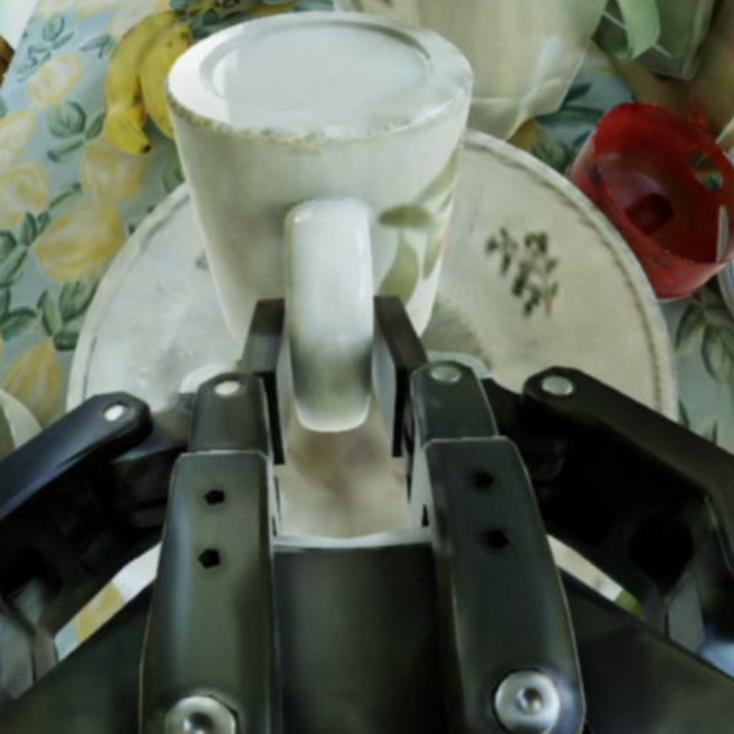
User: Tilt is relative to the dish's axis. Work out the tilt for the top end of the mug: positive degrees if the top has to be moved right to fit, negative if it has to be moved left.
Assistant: -6°
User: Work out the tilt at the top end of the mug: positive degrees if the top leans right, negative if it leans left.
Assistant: +6°
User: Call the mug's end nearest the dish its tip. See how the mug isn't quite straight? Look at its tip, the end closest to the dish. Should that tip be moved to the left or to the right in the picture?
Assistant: Right
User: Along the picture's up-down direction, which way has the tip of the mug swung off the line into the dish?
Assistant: Downward
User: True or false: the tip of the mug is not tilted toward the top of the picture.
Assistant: True
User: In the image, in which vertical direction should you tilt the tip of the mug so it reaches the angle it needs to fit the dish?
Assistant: Up
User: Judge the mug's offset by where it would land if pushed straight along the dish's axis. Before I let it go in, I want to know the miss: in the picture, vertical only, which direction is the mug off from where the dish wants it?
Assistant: Up
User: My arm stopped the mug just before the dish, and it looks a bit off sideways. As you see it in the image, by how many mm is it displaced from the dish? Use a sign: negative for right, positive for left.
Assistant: +11.9 mm
